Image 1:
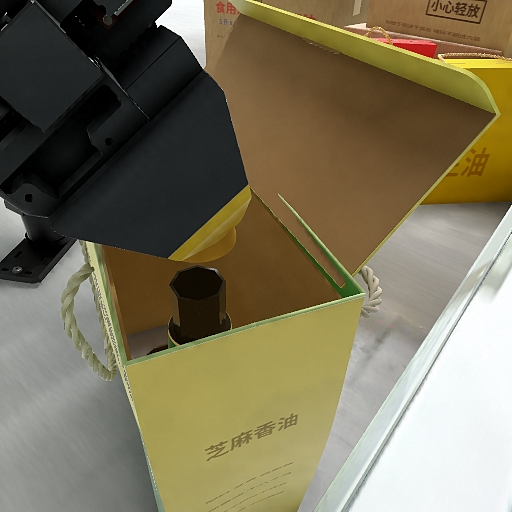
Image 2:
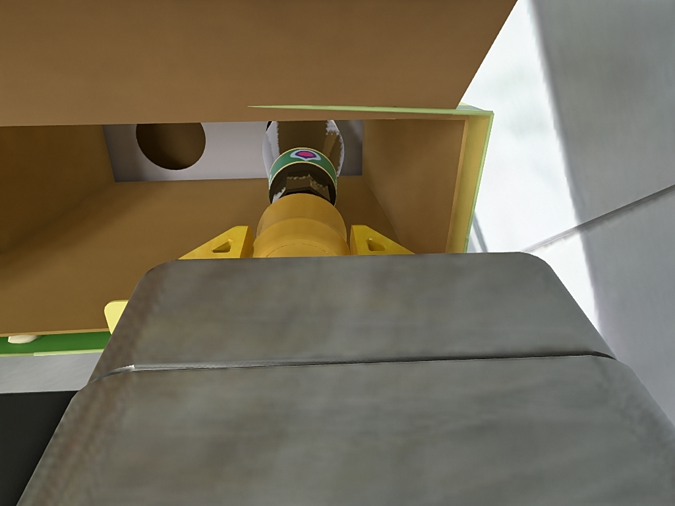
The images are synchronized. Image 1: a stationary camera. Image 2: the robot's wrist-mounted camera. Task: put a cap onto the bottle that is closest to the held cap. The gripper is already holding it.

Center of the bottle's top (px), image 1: [197, 282]
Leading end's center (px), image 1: [200, 240]
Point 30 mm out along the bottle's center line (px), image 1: [195, 234]
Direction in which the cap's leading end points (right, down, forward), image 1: [0.01, 0.78, 0.62]
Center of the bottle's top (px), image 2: [302, 216]
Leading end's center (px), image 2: [302, 234]
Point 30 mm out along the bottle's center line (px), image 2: [301, 243]
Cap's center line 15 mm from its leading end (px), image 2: [301, 253]
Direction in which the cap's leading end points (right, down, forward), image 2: [-0.05, -0.47, 0.88]
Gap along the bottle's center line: 26.3 mm
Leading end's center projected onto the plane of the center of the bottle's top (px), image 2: [302, 212]
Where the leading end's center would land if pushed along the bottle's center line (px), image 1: [201, 282]

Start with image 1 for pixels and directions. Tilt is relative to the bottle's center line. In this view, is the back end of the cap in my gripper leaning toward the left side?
Yes

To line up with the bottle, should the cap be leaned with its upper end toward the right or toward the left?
Its upper end should be leaned toward the right.

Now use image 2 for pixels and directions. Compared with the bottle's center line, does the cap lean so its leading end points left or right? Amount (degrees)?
Right, 1 degree

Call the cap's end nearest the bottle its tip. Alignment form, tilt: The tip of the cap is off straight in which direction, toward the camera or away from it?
The tip is off straight by 3° toward the camera.

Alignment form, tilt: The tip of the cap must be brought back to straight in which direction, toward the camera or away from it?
The tip must be brought back 3° away from the camera.
